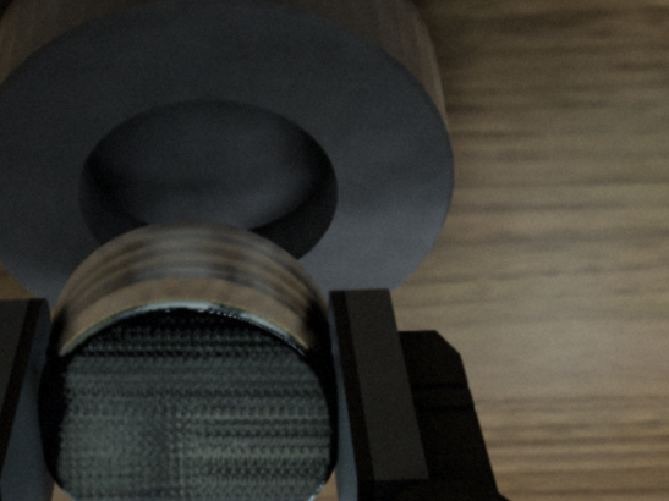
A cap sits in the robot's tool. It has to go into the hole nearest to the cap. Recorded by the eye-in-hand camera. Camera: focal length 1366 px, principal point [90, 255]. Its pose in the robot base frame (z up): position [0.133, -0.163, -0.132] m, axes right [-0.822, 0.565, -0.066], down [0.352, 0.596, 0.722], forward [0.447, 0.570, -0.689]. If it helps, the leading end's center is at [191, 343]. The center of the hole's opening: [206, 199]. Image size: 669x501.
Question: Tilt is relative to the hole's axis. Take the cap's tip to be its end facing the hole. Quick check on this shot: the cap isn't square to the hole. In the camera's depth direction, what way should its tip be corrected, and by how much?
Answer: Toward the camera, 16°
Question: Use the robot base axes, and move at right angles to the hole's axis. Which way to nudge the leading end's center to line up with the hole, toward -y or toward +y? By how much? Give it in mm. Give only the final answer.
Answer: 5 mm +y
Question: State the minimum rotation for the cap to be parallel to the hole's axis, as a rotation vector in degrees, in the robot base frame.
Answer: [-14, 8, 0]
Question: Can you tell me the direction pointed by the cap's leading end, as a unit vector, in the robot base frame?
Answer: [0.13, 0.24, -0.96]
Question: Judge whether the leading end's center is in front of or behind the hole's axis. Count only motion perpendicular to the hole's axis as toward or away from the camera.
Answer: in front
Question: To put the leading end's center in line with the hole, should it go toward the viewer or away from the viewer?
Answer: away
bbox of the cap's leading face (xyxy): [51, 220, 333, 454]
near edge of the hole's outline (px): [208, 99]
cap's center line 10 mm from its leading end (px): [189, 390]
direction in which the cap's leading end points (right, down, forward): [0.09, -0.50, 0.86]
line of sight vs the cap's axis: 34 deg
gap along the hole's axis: 31 mm
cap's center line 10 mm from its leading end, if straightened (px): [190, 407]
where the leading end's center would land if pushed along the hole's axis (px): [194, 173]
